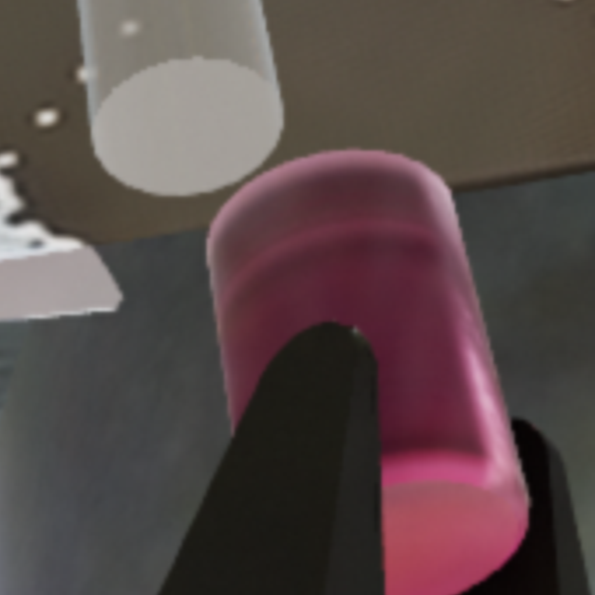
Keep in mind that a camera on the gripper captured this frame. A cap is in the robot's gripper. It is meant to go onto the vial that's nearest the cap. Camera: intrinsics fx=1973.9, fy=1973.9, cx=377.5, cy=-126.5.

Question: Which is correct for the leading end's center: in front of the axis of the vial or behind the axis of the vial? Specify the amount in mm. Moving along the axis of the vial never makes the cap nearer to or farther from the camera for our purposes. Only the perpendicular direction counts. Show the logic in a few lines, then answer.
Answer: Leading end at (331, 232), vial at (188, 128)
Gap along the axis ≈ 3.2 mm
Pushed straight on, it lands at (323, 197)
Its miss has a component of 94.1 px away from the viewer
Scale that way ≈ 10.38 px/mm
Offset = 94.1 / 10.38 = 9.1 mm
Final answer: behind, 9.1 mm

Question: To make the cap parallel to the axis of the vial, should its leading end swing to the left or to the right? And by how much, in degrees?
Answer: left, 1°

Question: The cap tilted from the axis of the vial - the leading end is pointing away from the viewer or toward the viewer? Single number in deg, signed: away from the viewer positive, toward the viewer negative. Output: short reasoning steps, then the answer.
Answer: Leading end at (331, 232)
20 mm back along its center line: (385, 497)
If it were straight, that would be at (386, 484)
The difference has a component of 13.4 px away from the viewer
At about 9.8 px/mm, that's 13.4 / 9.8 = 1.4 mm
Its back end leans asin(1.4 / 20) = 4° that way, so its leading end points toward the viewer
Final answer: -4

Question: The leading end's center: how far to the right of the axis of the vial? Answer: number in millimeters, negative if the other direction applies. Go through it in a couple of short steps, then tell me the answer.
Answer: Leading end at (331, 232), vial at (188, 128)
Gap along the axis ≈ 3.2 mm
Pushed straight on, it lands at (323, 197)
Its miss has a component of 120.3 px to the right
Scale that way ≈ 15.04 px/mm
Offset = 120.3 / 15.04 = 8.0 mm
Final answer: 8.0
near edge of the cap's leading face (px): (319, 152)
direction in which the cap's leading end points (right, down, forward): [-0.18, -0.66, 0.73]
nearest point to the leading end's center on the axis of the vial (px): (193, 163)
